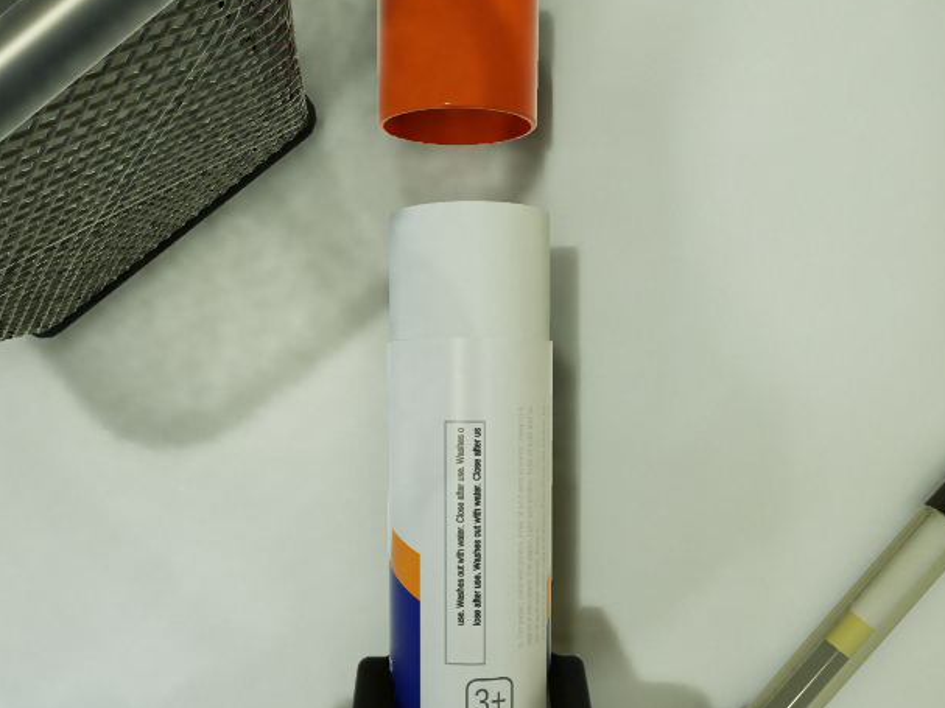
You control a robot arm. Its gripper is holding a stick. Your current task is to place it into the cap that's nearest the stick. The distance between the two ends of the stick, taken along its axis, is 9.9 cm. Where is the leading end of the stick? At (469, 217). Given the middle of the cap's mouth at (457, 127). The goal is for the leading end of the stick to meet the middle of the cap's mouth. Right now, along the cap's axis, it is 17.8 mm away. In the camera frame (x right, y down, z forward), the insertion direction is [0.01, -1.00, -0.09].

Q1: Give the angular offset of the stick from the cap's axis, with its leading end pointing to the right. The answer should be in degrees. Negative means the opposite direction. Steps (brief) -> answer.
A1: Leading end at (469, 217)
50 mm back along its center line: (469, 538)
If it were straight, that would be at (466, 535)
The difference has a component of 2.6 px to the right
At about 6.3 px/mm, that's 2.6 / 6.3 = 0.4 mm
Its back end leans asin(0.4 / 50) = 0° that way
So: 0
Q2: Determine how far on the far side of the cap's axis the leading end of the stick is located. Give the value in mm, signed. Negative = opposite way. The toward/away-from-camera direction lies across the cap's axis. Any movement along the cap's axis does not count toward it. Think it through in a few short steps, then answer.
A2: Leading end at (469, 217), cap at (457, 127)
Gap along the axis ≈ 17.8 mm
Pushed straight in, it lands at (470, 99)
Its miss has a component of 28.5 px nearer to the camera
Scale that way ≈ 1.61 px/mm
Offset = 28.5 / 1.61 = 17.7 mm
So: -17.7
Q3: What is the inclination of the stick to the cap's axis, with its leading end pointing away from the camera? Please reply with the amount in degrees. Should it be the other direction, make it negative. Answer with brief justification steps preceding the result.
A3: Leading end at (469, 217)
50 mm back along its center line: (469, 538)
If it were straight, that would be at (466, 535)
The difference has a component of 2.7 px nearer to the camera
At about 1.34 px/mm, that's 2.7 / 1.34 = 2.0 mm
Its back end leans asin(2.0 / 50) = 2° that way, so its leading end points further from the camera
So: +2
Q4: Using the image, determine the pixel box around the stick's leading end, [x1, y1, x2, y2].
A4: [389, 201, 549, 231]
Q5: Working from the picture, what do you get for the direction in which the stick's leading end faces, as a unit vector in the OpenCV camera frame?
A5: [0.00, -1.00, -0.05]
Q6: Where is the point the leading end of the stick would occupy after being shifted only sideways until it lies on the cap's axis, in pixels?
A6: (456, 232)
